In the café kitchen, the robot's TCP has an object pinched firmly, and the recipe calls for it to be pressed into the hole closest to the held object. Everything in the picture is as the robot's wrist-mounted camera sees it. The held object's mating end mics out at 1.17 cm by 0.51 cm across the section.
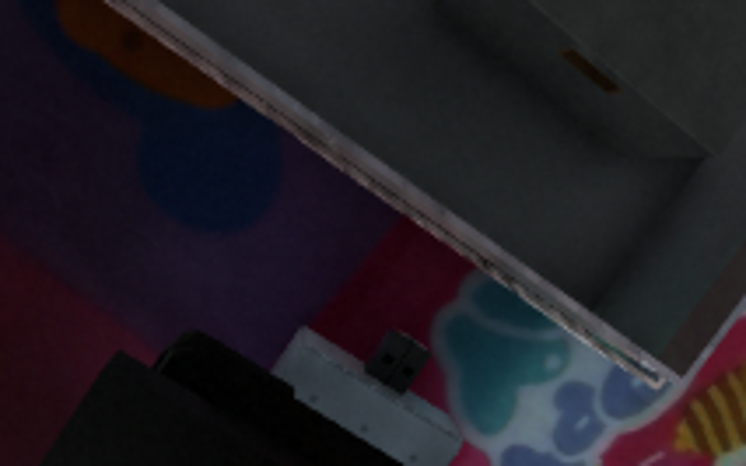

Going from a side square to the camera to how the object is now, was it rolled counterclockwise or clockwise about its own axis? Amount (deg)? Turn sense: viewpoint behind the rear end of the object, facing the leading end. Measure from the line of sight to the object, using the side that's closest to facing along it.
Unclear from this view: probably between 25 degrees clockwise and 10 degrees counterclockwise. I'd look again from closer, or from another side.
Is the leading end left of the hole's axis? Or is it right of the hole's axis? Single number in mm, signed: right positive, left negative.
+3.5
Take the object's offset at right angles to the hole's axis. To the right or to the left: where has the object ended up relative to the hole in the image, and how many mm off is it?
To the right, 3.5 mm
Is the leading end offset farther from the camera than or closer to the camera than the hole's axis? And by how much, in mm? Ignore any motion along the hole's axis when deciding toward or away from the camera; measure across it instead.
Can't tell exactly from this view: somewhere between 12.0 mm closer and 1.0 mm closer. I'd look again from closer, or from another side.
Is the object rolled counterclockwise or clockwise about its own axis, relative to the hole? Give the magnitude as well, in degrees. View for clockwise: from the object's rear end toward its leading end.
Unclear from this view: somewhere between 21 degrees clockwise and 14 degrees counterclockwise. I'd look again from closer, or from another side.
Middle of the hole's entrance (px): (590, 71)
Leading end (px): (411, 339)
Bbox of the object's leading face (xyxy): [391, 325, 432, 354]
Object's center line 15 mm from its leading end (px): (378, 388)
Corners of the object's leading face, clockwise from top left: (391, 325), (428, 348), (432, 354), (394, 330)
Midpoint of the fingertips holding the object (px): (318, 464)
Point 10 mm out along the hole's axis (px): (565, 105)
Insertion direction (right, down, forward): [0.59, -0.81, -0.07]
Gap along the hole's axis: 79.1 mm
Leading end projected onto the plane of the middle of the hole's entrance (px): (604, 77)
